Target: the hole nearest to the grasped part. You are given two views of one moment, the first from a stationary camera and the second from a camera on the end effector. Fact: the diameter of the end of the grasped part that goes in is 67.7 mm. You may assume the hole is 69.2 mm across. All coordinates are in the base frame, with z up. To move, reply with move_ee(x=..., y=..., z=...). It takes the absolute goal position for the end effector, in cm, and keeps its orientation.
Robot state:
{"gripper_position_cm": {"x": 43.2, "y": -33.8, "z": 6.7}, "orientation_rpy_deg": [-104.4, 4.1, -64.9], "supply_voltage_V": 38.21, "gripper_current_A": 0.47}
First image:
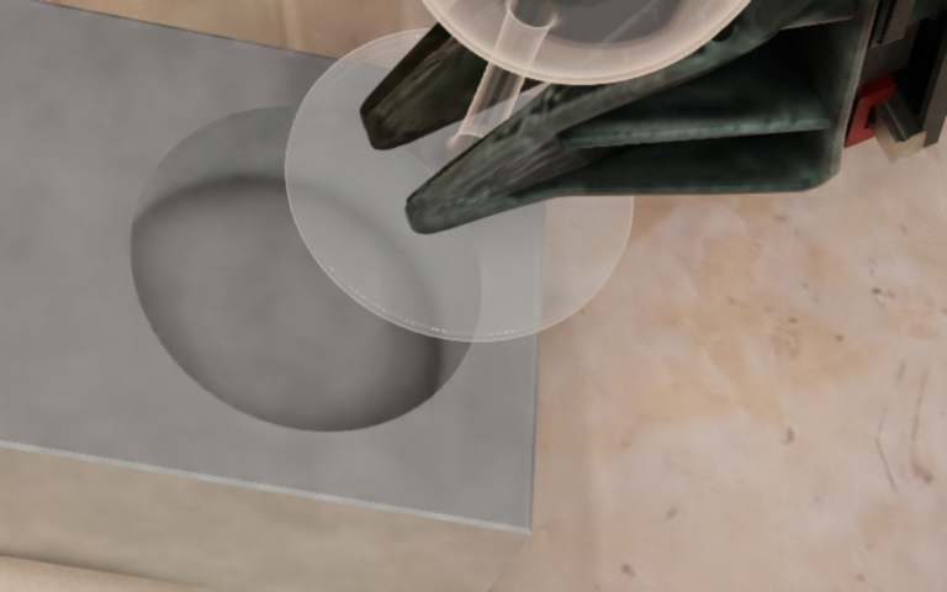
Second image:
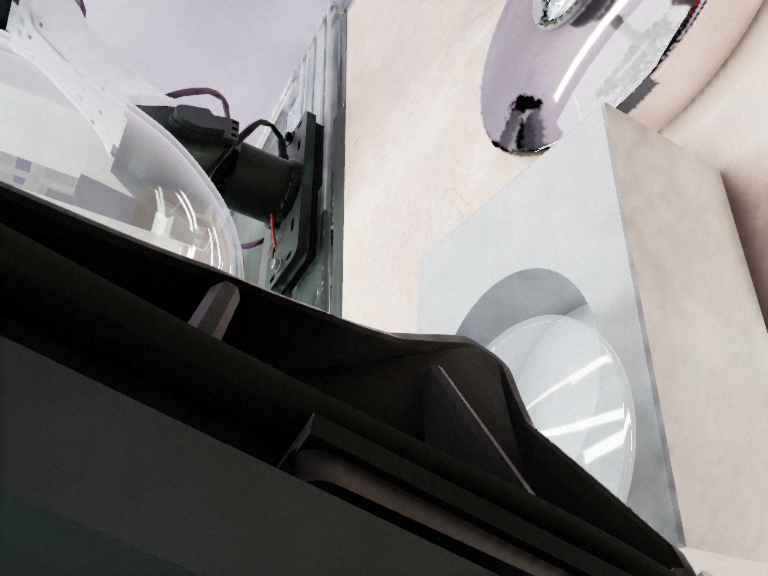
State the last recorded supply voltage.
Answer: 38.21 V
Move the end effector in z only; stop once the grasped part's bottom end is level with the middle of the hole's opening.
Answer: move_ee(x=43.2, y=-33.8, z=5.5)
